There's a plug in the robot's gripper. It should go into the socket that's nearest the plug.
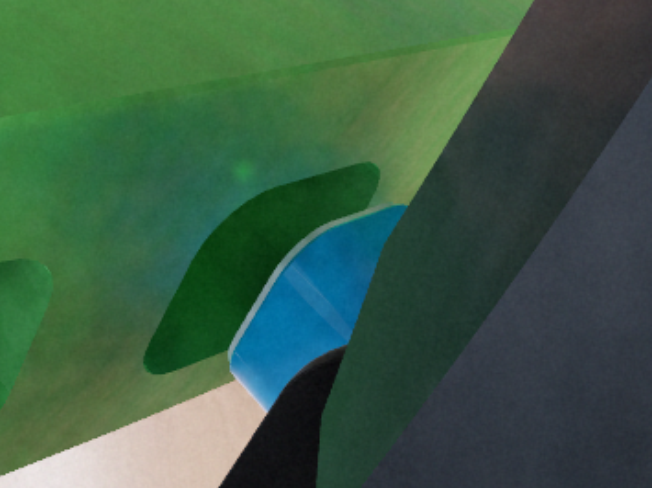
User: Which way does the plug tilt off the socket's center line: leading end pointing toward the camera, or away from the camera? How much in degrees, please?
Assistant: 1° toward

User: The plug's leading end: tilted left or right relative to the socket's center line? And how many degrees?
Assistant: 1° left

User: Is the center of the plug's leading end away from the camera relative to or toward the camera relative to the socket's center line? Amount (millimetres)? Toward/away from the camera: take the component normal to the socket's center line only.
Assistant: 11.6 mm away

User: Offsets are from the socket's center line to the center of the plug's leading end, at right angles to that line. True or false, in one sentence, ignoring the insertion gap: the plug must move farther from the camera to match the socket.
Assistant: False, it must not move farther from the camera.

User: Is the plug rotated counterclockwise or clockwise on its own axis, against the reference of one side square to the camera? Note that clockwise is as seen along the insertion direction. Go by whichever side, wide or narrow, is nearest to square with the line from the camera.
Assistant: counterclockwise
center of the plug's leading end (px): (310, 278)
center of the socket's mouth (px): (265, 270)
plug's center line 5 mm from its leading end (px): (333, 301)
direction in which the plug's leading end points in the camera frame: [-0.66, -0.60, 0.46]
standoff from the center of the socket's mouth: 1.3 mm
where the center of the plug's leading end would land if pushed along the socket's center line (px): (304, 272)
